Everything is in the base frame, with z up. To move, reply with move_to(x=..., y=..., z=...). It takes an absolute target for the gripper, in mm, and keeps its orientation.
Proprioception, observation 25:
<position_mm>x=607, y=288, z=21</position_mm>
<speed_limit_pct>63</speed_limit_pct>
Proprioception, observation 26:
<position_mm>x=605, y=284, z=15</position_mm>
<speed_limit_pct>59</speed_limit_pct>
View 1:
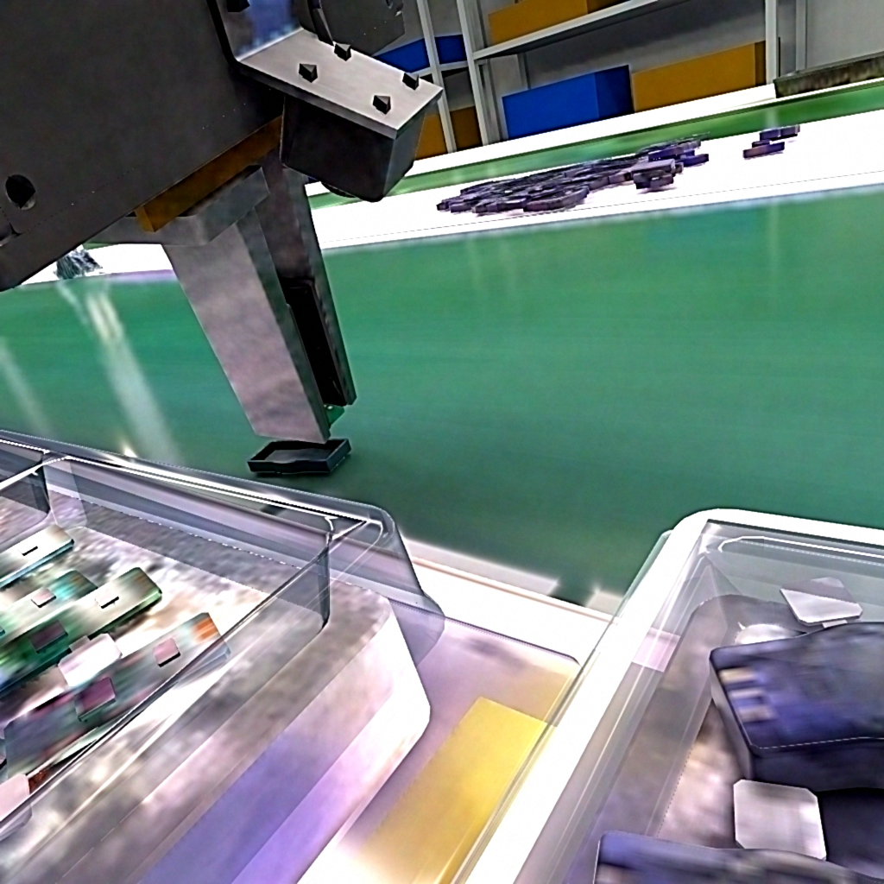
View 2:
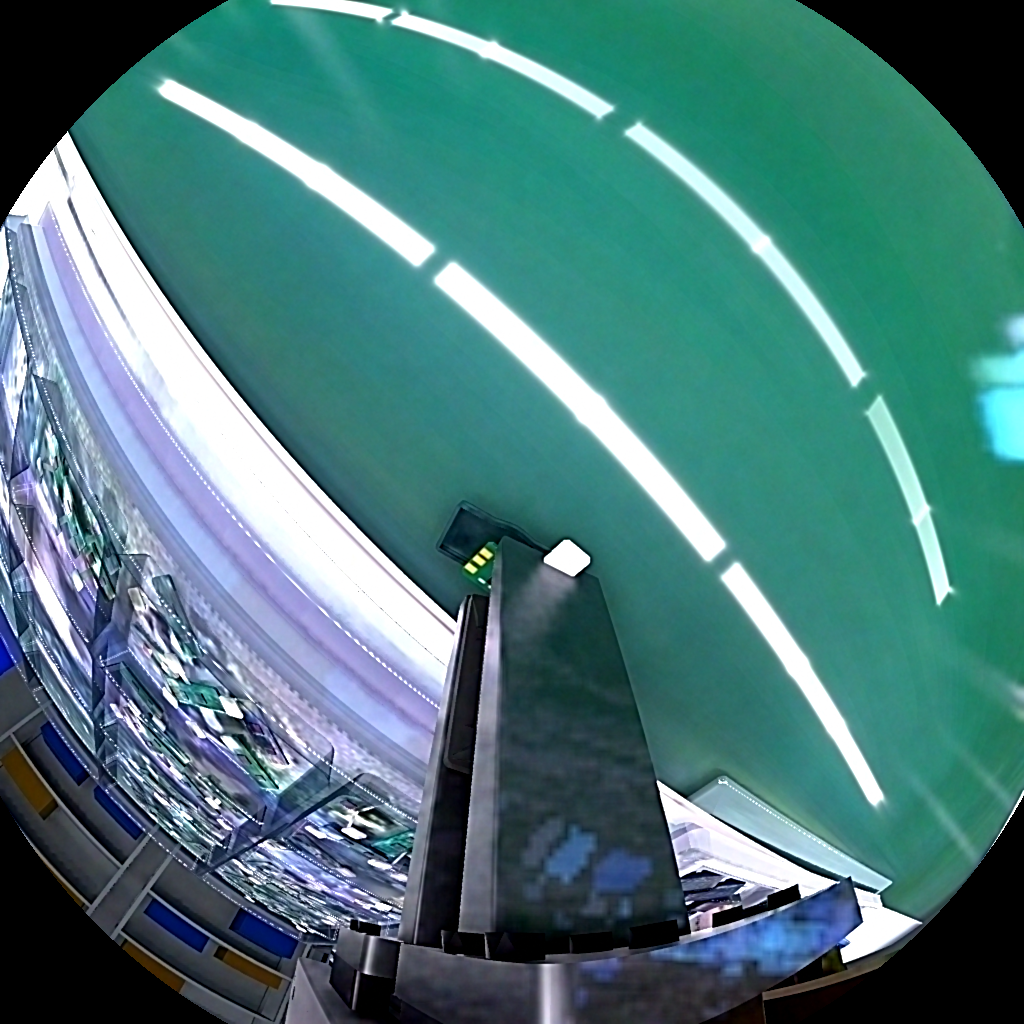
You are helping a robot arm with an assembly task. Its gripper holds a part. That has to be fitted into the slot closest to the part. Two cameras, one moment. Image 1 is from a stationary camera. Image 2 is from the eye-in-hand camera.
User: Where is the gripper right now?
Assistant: x=605, y=284, z=15

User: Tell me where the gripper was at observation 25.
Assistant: x=607, y=288, z=21

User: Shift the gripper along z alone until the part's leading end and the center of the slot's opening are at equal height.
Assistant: move_to(x=605, y=284, z=1)

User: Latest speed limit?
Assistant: 59%
